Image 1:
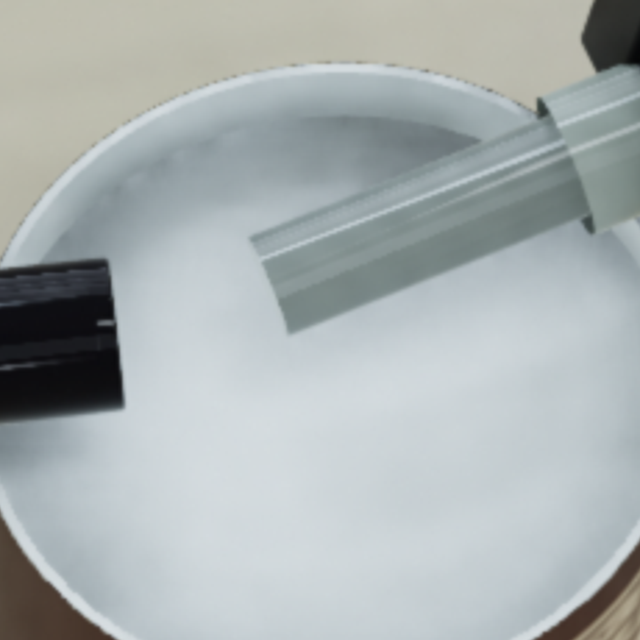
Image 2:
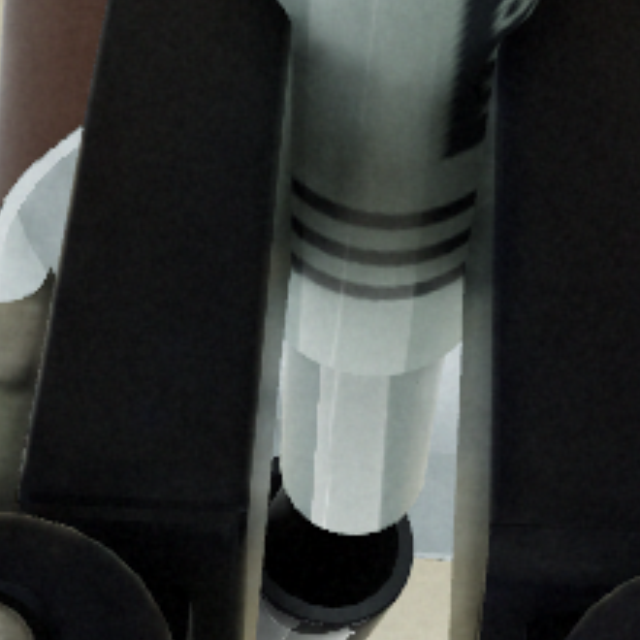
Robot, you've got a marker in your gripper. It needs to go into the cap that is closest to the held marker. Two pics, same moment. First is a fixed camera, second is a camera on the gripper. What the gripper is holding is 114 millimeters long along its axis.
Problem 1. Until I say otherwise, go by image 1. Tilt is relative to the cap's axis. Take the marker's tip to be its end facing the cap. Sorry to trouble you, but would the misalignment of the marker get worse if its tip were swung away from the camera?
No
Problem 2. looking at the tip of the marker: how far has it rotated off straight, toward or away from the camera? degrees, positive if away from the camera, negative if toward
-2°
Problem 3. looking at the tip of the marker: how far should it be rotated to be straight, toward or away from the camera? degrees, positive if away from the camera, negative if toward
+2°
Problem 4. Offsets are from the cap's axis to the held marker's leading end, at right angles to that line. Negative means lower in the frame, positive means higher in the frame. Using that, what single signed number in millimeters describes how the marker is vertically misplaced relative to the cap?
+2.4 mm
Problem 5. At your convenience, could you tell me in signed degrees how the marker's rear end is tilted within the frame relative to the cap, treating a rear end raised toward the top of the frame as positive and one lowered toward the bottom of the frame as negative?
+15°
